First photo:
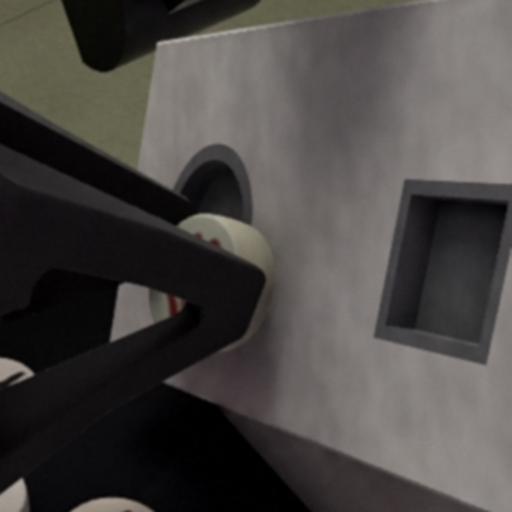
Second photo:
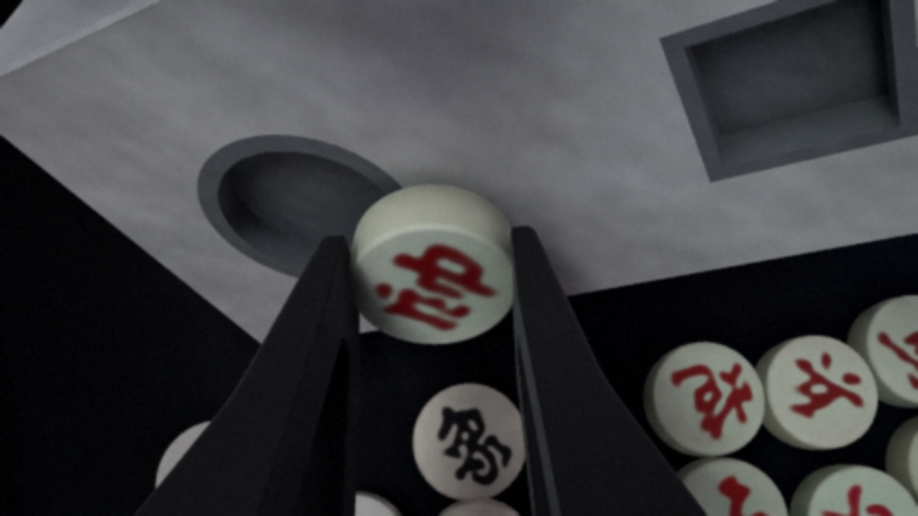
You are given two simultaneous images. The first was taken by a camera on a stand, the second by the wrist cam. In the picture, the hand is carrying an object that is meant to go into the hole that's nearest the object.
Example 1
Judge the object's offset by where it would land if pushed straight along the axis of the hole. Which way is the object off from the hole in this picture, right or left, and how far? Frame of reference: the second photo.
Right, 21.0 mm

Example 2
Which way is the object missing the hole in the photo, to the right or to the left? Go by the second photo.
It's missing it to the right.

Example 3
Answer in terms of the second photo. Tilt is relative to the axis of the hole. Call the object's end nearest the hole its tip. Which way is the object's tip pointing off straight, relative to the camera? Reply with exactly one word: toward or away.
away

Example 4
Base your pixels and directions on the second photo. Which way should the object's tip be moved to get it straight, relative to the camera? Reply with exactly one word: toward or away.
toward

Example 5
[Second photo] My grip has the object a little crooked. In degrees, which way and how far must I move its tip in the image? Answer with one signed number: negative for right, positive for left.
-4.9°

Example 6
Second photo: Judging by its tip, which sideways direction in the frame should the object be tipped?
Right
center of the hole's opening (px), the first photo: (203, 232)
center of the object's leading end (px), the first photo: (228, 288)
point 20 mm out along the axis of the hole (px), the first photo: (121, 219)
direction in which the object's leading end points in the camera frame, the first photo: [0.82, 0.12, 0.57]
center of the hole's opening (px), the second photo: (310, 218)
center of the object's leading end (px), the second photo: (434, 245)
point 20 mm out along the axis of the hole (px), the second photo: (278, 317)
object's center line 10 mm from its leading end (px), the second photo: (433, 288)
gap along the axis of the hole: 2.9 mm
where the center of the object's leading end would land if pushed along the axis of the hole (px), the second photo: (436, 232)
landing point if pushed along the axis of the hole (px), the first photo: (240, 289)

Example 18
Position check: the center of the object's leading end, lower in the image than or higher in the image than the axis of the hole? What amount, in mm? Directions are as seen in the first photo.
10.8 mm lower

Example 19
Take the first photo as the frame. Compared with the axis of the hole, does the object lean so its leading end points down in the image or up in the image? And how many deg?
5.1 degrees down

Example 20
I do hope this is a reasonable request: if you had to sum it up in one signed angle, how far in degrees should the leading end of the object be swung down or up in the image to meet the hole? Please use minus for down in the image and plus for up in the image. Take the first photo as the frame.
+5.1°
